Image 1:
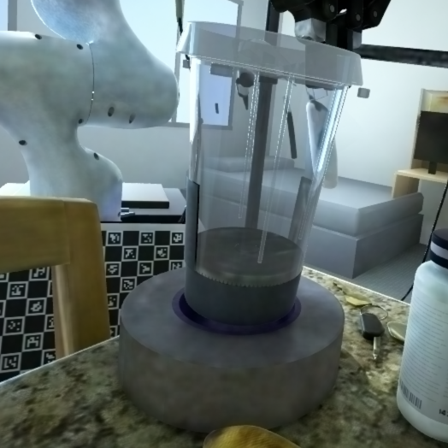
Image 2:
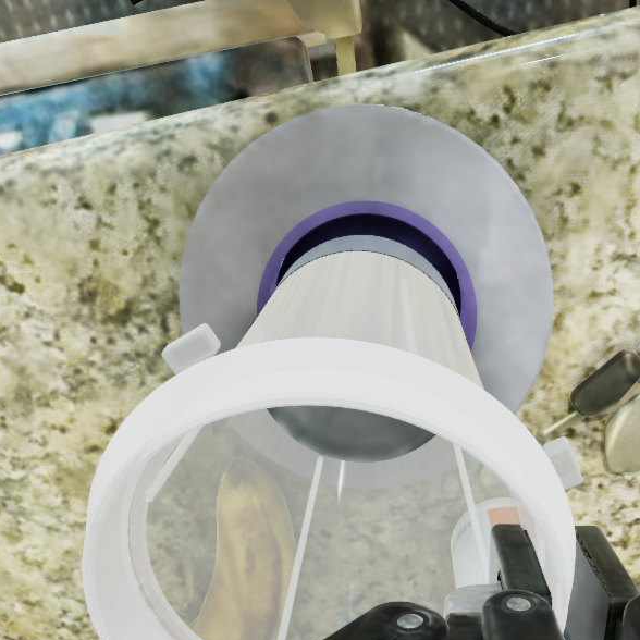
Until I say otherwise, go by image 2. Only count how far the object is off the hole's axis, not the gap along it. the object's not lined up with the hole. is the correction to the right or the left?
to the right

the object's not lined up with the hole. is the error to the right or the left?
to the left

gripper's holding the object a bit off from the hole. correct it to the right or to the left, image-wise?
to the right

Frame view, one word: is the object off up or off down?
down

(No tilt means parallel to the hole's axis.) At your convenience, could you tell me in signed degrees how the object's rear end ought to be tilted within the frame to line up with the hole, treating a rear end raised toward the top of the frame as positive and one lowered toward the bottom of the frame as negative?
+6°

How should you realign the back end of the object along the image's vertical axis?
Tilt it up

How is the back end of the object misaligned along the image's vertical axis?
Tilted down
